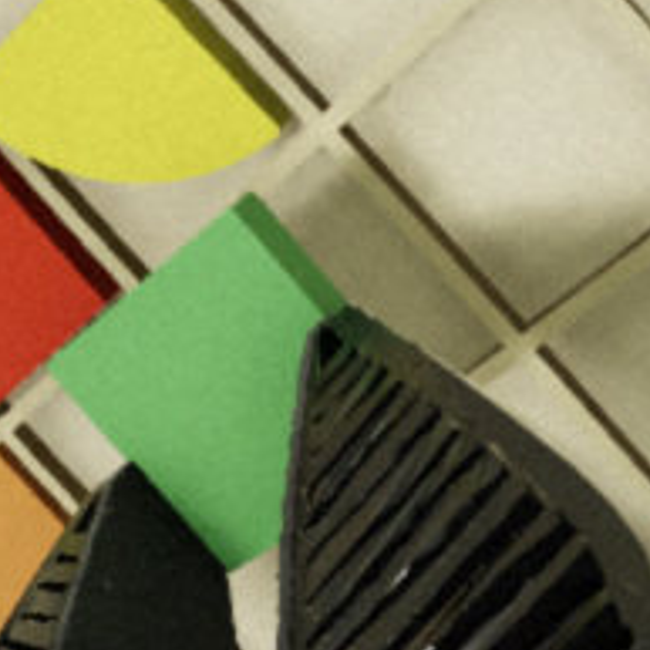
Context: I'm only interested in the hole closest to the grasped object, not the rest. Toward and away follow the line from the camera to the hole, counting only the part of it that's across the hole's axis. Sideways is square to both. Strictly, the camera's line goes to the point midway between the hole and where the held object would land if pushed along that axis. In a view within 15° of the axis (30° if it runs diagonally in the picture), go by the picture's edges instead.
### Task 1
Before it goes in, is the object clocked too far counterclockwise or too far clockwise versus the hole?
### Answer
clockwise

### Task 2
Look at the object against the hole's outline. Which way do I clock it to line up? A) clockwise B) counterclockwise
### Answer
B

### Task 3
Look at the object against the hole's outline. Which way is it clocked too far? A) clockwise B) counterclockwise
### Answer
A

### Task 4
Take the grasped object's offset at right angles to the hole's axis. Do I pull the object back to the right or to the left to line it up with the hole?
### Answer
right

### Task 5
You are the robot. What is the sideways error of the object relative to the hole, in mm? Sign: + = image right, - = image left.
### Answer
-1.9 mm

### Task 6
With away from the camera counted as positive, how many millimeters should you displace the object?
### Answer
2.4 mm

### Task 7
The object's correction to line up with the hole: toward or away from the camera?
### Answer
Away
